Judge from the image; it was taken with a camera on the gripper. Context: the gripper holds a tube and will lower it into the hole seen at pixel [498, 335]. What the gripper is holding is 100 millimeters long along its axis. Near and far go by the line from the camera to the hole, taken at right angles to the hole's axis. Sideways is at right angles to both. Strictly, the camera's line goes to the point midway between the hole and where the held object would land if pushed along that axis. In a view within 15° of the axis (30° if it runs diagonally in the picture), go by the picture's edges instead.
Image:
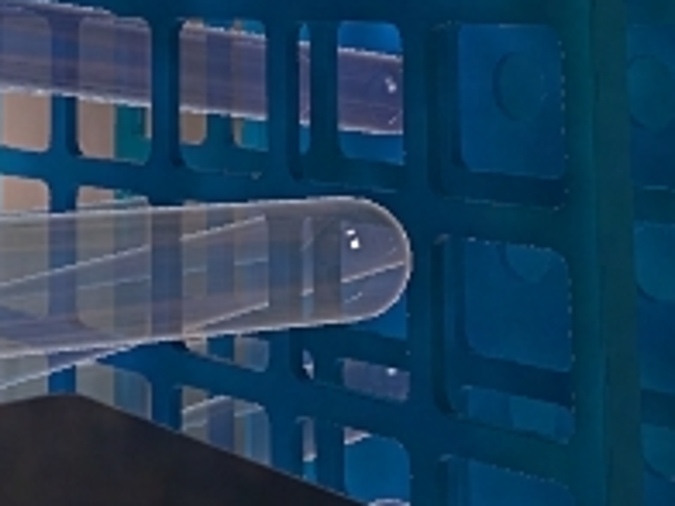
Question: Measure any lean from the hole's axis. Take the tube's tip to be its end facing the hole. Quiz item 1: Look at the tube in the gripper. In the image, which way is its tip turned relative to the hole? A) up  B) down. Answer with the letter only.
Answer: B

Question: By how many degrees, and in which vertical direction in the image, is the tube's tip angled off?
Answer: 3° down

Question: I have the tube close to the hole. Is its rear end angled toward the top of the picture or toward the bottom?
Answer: Top

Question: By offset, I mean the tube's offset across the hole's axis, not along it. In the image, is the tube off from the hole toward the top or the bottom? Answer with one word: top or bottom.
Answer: top

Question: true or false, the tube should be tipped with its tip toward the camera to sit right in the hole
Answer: false
